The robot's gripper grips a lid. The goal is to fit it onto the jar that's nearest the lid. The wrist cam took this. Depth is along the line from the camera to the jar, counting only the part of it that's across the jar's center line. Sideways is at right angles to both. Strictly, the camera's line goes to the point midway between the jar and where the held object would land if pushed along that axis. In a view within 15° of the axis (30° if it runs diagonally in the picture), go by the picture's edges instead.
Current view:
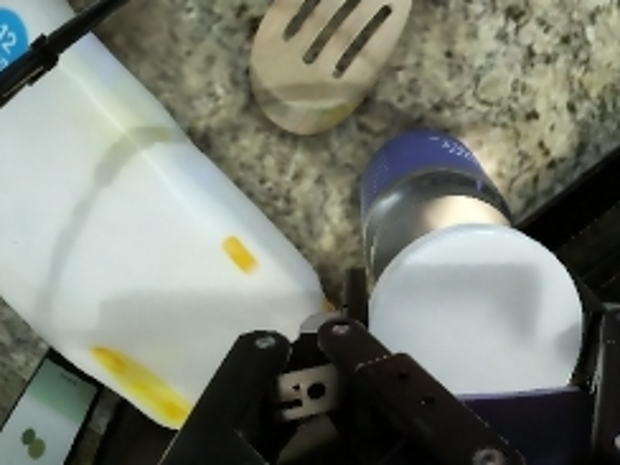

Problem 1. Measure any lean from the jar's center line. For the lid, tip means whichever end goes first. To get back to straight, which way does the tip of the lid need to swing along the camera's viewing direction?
Toward the camera
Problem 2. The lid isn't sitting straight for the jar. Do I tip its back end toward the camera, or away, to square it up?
Away
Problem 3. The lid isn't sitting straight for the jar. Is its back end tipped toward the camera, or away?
Toward
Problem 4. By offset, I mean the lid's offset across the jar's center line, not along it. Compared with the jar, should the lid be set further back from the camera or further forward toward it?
Further back
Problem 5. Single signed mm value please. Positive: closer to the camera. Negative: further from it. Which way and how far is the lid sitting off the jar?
4
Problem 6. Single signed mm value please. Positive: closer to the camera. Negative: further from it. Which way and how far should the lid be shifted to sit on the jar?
-4
